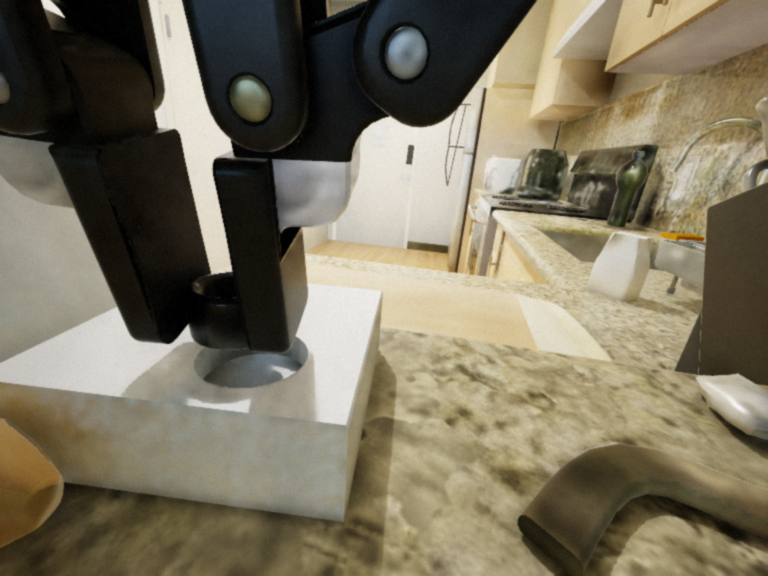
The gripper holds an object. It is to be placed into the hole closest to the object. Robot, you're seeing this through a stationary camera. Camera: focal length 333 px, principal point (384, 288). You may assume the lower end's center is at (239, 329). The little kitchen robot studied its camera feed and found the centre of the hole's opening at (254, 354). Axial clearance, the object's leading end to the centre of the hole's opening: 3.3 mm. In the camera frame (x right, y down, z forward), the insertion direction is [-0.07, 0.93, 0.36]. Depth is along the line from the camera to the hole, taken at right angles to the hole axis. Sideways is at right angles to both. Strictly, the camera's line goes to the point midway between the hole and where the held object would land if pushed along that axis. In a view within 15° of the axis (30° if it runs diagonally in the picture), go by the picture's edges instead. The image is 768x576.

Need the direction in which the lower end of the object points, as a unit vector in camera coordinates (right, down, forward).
[-0.08, 0.93, 0.36]
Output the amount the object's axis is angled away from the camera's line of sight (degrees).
62°
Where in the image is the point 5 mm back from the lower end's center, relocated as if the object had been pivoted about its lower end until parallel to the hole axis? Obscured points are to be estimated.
(237, 310)
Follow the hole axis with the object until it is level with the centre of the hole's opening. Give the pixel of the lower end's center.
(240, 341)
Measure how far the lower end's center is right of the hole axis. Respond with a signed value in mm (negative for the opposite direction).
-2.7
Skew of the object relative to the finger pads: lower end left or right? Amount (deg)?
0°
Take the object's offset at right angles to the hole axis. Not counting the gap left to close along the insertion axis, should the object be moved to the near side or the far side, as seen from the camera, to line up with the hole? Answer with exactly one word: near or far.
near
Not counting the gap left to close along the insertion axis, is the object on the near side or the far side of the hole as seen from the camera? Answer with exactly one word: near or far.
far
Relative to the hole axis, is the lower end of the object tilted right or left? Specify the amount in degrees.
0°
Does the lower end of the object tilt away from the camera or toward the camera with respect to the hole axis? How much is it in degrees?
0°
